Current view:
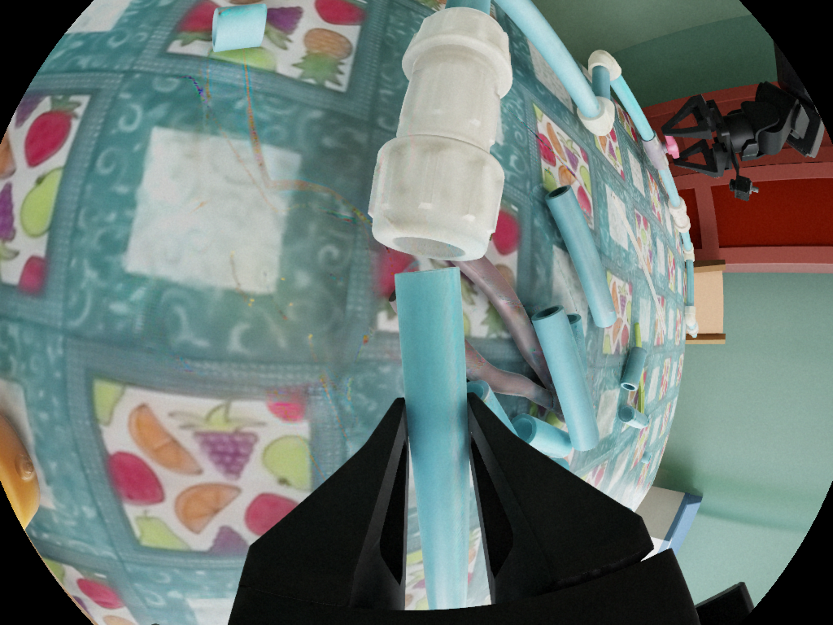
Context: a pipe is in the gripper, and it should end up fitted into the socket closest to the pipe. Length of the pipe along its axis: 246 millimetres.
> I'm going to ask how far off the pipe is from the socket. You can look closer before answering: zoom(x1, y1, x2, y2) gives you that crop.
zoom(260, 140, 620, 500)
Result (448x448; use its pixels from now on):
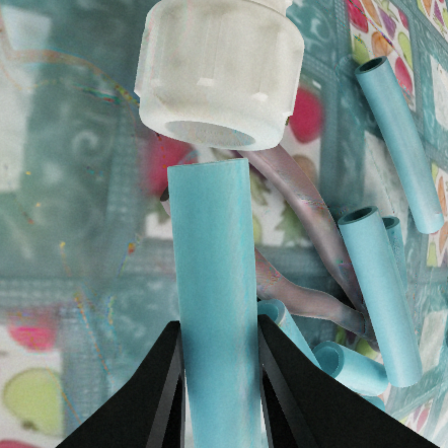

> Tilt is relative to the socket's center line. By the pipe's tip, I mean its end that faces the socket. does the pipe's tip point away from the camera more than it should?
no

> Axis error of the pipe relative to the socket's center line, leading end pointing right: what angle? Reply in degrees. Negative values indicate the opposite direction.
-14

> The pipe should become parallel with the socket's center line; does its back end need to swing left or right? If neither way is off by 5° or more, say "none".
Left

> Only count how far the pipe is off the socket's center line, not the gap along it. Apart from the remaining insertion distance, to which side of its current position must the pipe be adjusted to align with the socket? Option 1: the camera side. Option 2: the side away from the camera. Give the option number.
1

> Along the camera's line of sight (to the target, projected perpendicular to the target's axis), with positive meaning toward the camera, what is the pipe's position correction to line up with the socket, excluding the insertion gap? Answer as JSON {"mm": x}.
{"mm": 6.2}

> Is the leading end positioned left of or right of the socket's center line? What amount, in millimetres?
Right, 0.5 mm

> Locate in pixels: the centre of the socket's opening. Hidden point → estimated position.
(209, 134)

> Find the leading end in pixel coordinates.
(207, 159)

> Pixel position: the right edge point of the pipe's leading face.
(248, 157)

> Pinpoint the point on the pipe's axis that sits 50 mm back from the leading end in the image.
(220, 342)

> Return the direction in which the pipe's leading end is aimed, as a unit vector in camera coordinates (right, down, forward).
[-0.08, -0.99, -0.11]

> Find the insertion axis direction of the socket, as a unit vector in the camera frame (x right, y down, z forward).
[0.17, -0.99, 0.01]

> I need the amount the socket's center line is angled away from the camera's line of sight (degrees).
77°

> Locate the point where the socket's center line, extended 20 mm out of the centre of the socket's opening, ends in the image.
(195, 215)

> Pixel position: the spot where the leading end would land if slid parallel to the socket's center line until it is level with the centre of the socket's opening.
(210, 140)

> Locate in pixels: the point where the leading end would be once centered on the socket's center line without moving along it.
(205, 155)
